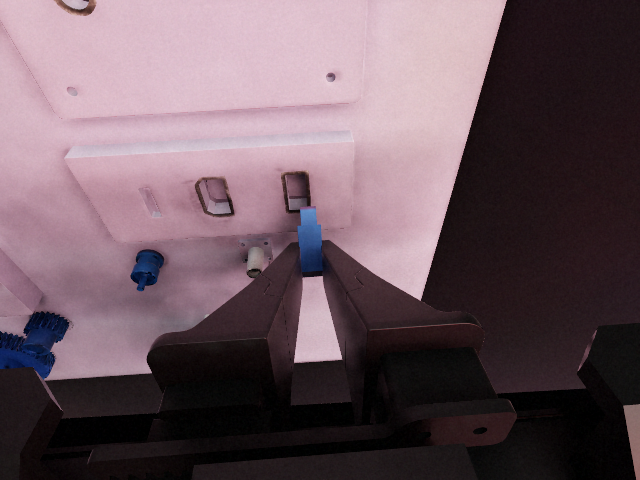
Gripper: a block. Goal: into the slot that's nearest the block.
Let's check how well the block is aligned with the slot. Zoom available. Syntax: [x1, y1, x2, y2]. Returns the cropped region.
[230, 150, 380, 300]
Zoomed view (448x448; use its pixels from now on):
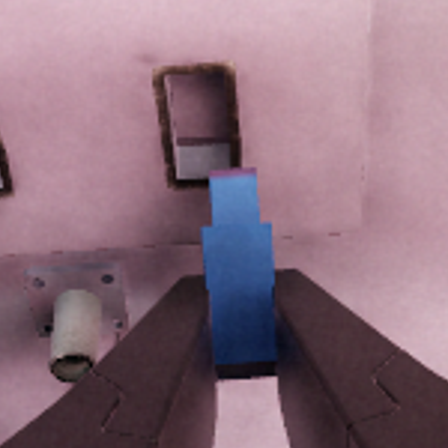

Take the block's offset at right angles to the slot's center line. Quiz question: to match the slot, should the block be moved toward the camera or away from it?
Toward it

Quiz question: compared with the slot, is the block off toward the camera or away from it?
Away from it

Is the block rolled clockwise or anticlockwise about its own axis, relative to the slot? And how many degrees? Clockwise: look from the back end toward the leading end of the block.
0°

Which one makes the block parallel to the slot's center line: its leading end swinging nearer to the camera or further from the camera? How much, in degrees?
25° further

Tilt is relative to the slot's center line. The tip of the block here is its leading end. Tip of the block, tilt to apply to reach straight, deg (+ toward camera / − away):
-25°

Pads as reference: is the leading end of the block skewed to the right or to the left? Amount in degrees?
0°

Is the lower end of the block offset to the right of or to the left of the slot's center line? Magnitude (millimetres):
4.8 mm right

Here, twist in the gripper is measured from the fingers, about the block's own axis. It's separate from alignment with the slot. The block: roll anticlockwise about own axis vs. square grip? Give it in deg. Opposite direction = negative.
1

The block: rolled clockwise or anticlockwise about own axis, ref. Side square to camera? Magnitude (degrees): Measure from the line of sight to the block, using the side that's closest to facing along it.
0°

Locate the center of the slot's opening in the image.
[199, 129]

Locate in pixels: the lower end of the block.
[234, 194]

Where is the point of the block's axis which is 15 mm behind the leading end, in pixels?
[241, 292]

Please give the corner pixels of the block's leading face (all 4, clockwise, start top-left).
[209, 170], [256, 167], [257, 216], [215, 218]

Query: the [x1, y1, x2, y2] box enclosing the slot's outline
[163, 71, 232, 182]

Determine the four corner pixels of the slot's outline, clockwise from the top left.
[163, 75], [225, 71], [232, 179], [176, 182]

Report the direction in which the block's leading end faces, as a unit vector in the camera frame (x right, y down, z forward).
[-0.07, -0.94, 0.32]

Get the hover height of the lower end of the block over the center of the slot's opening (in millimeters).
11.8

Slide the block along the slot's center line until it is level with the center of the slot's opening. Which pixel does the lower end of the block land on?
[231, 142]

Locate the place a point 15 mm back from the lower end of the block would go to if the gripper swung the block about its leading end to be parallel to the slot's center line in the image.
[239, 268]
